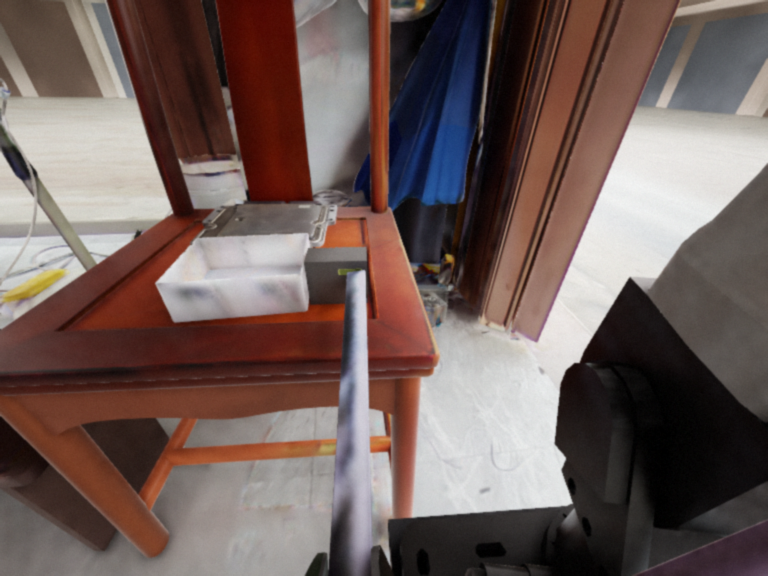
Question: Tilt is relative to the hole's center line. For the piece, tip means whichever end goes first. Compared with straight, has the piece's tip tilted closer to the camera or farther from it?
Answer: Closer to the camera.
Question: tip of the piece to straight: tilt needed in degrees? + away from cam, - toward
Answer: +2°
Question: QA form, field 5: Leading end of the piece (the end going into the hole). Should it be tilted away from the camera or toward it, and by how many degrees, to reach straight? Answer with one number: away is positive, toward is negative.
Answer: 2°
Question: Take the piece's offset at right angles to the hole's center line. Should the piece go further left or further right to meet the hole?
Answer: left
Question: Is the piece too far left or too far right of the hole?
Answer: right
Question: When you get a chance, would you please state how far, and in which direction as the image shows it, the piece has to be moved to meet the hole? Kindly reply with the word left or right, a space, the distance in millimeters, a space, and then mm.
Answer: left 6 mm
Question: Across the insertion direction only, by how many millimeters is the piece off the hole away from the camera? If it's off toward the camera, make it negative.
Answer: -3 mm
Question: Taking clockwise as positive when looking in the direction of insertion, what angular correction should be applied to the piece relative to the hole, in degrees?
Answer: 7°
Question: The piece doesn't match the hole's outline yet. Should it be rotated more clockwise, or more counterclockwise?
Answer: It should be rotated more clockwise.
